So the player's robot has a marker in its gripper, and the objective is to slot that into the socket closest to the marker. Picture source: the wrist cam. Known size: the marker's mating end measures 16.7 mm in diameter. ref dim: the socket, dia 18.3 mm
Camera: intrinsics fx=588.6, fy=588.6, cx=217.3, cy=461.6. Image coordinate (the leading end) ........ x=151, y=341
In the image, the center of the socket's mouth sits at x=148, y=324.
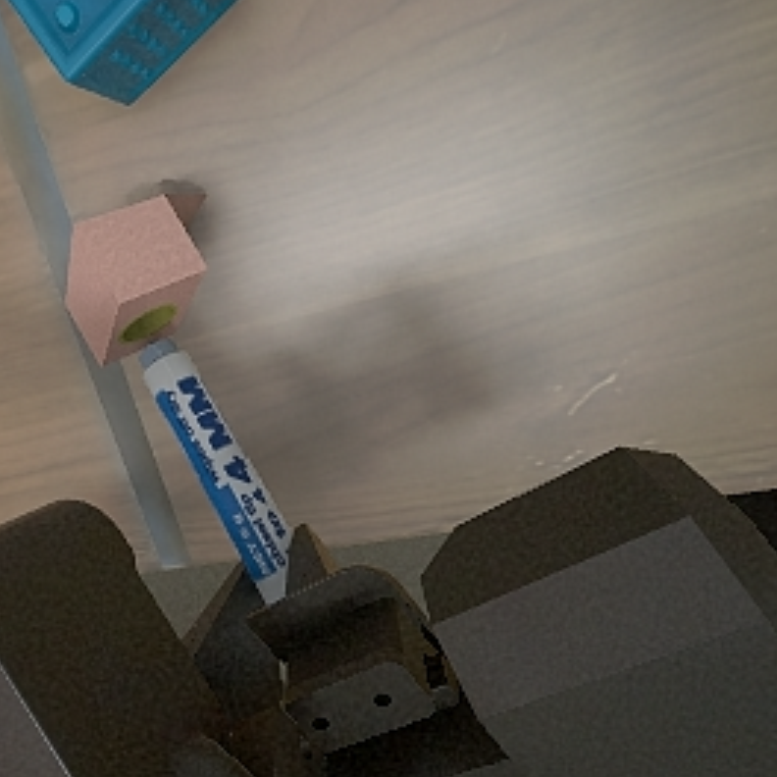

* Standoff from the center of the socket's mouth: 1.5 mm
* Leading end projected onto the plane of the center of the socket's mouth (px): x=149, y=337
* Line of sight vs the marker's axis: 68 degrees
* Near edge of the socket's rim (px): x=143, y=315
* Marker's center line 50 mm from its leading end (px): x=225, y=471
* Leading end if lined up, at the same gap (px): x=150, y=328
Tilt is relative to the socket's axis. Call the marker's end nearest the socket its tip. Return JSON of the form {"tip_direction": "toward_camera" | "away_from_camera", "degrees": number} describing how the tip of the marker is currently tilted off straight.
{"tip_direction": "away_from_camera", "degrees": 5}
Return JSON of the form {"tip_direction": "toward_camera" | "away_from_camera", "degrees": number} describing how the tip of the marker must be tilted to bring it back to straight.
{"tip_direction": "toward_camera", "degrees": 5}
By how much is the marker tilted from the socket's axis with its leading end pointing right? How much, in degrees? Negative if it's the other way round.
1
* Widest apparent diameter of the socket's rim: 59 px
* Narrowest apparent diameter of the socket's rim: 19 px
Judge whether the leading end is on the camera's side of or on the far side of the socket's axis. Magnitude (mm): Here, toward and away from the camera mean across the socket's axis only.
Can't tell exactly from this view: somewhere between 6.0 mm to the far side and 18.0 mm to the far side. I'd look again from closer, or from another side.
